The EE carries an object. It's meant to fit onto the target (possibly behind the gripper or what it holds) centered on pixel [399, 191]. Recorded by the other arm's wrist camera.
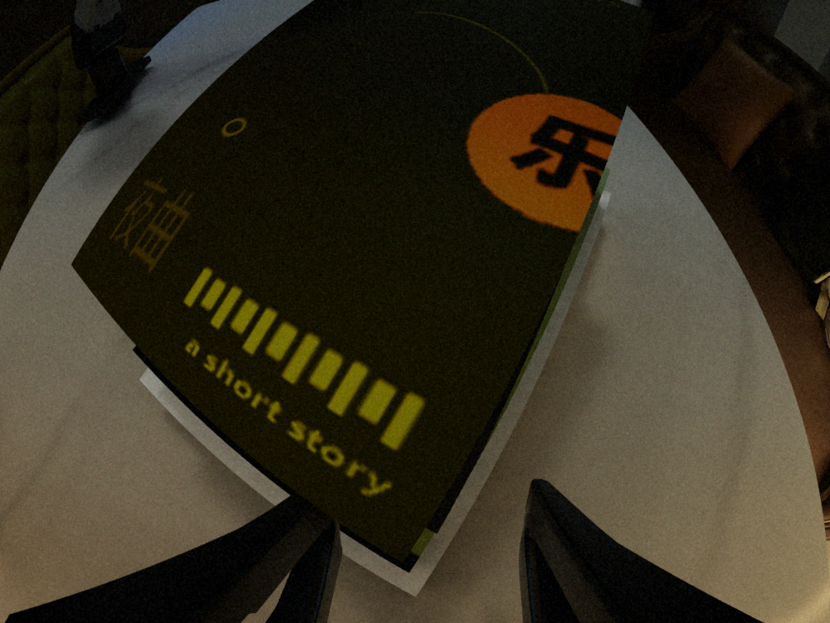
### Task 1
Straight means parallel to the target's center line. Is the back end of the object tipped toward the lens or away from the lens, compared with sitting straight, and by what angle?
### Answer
Toward the lens, 9°

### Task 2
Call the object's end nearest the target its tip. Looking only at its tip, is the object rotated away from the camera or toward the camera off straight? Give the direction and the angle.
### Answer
Away from the camera, 9°

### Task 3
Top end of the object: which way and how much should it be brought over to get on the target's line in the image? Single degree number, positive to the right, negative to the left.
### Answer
9°

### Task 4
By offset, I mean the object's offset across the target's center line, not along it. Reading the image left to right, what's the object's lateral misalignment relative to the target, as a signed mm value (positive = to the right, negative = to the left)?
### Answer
-2 mm

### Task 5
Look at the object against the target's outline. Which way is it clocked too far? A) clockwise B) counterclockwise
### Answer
A

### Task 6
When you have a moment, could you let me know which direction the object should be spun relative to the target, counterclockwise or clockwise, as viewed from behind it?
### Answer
Counterclockwise
